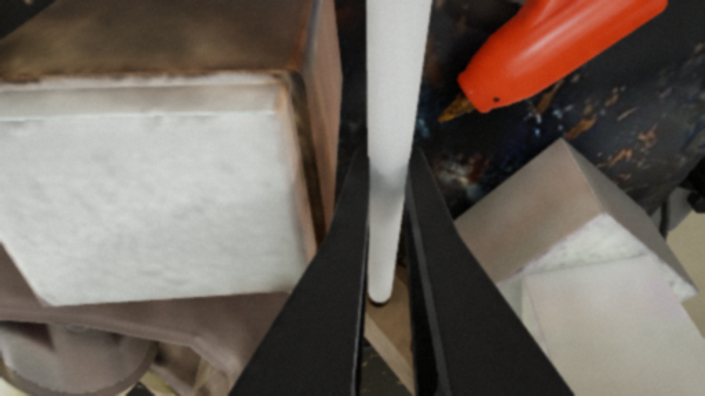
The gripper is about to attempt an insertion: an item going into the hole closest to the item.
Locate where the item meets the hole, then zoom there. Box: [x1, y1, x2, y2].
[310, 210, 450, 350]
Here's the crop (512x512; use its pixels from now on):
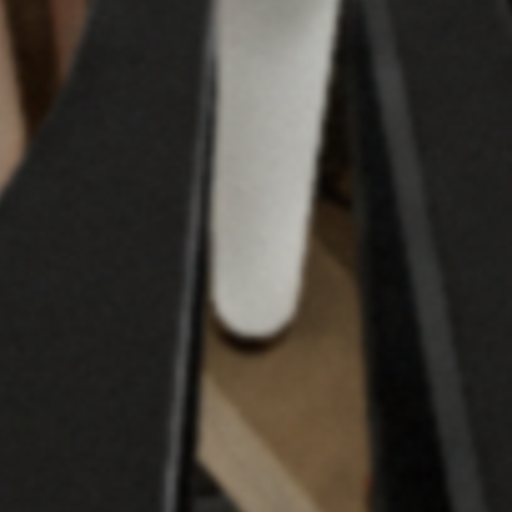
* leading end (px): [255, 296]
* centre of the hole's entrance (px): [251, 312]
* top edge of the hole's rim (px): [250, 269]
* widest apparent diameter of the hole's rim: 87 px
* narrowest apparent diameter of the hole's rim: 83 px
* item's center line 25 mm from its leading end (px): [259, 238]
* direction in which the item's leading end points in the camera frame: [0.03, 0.42, 0.91]
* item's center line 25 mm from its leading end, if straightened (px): [270, 248]
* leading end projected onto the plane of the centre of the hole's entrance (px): [250, 312]
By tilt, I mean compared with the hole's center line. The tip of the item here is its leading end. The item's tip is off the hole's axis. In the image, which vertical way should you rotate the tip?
Up
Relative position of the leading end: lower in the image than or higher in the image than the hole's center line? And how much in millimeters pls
0.1 mm lower
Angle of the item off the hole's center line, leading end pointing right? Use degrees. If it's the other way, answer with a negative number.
3
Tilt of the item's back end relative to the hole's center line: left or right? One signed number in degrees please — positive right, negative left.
-3
